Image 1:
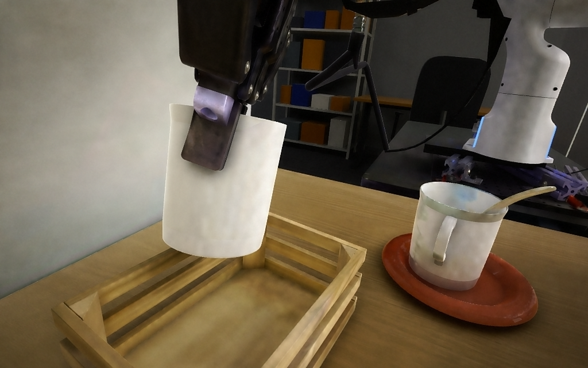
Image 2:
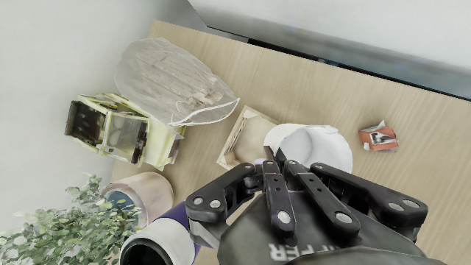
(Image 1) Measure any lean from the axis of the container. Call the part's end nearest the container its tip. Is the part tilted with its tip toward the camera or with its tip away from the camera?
It's tilted 11° with its tip toward the camera.
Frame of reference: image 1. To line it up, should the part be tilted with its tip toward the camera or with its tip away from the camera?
Tilt it 11° with its tip away from the camera.
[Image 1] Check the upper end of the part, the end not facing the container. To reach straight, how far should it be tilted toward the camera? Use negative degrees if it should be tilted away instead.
11°
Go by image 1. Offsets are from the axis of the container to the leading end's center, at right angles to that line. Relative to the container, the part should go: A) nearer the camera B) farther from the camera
A
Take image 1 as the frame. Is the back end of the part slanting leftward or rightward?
It slants rightward.
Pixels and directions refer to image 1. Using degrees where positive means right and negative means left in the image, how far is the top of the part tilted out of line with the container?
8°
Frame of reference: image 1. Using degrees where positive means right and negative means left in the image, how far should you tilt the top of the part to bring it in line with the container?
-8°
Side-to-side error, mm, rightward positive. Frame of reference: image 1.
-17 mm
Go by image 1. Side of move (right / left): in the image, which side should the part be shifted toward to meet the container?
Right
